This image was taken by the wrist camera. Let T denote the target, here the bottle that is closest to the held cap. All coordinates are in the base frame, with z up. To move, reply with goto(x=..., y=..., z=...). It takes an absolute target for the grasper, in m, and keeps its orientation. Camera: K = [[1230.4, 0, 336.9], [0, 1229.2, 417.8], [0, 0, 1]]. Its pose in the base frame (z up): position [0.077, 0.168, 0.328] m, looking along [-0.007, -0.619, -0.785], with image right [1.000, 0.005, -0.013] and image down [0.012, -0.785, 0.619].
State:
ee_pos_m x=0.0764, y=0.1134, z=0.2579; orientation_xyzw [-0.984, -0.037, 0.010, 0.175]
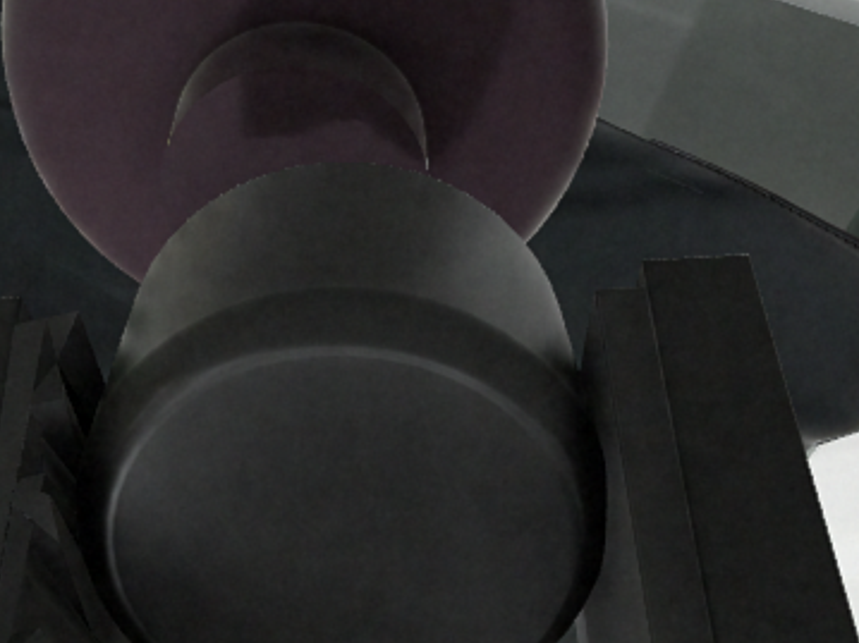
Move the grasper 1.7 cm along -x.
goto(x=0.0594, y=0.1134, z=0.2579)
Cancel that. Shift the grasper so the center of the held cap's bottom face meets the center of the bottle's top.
goto(x=0.0713, y=0.1130, z=0.2291)
